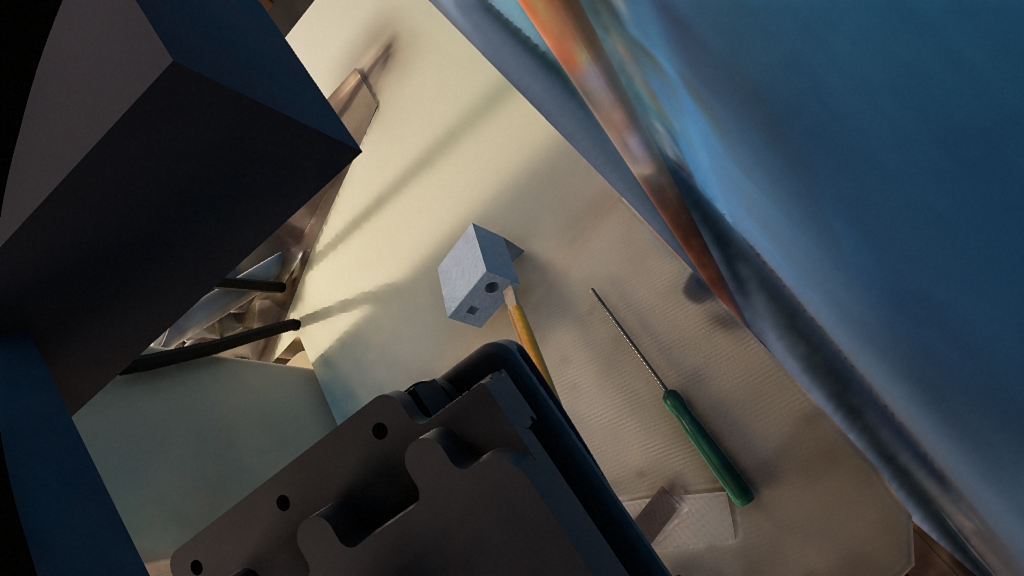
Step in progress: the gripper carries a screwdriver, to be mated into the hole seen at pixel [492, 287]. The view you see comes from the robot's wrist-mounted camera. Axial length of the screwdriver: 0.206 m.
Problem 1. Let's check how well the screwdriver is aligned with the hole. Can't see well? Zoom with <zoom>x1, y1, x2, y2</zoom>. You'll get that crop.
<zoom>450, 250, 550, 350</zoom>
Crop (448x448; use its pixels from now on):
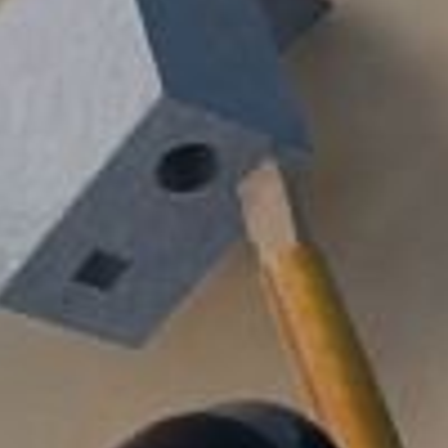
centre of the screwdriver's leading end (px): (257, 171)
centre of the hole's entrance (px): (188, 167)
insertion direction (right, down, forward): [-0.23, -0.67, 0.70]
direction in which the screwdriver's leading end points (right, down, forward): [-0.29, -0.65, 0.70]
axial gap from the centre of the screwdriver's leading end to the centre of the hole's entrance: 2.1 mm
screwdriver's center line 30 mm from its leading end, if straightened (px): (324, 373)
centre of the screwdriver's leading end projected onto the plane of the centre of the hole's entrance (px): (252, 158)
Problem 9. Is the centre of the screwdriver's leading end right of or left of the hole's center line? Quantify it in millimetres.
right, 7.0 mm
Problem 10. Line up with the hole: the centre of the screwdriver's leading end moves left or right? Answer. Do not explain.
left
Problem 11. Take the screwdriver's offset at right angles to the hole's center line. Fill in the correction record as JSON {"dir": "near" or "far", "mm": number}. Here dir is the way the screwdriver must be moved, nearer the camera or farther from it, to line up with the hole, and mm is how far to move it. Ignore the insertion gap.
{"dir": "near", "mm": 1.7}
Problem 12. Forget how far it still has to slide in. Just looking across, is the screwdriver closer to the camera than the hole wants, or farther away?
farther away
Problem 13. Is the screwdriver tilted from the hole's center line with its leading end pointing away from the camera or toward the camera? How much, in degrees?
0 degrees
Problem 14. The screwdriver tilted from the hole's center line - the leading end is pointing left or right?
left
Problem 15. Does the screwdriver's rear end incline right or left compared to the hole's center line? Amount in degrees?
right, 4 degrees
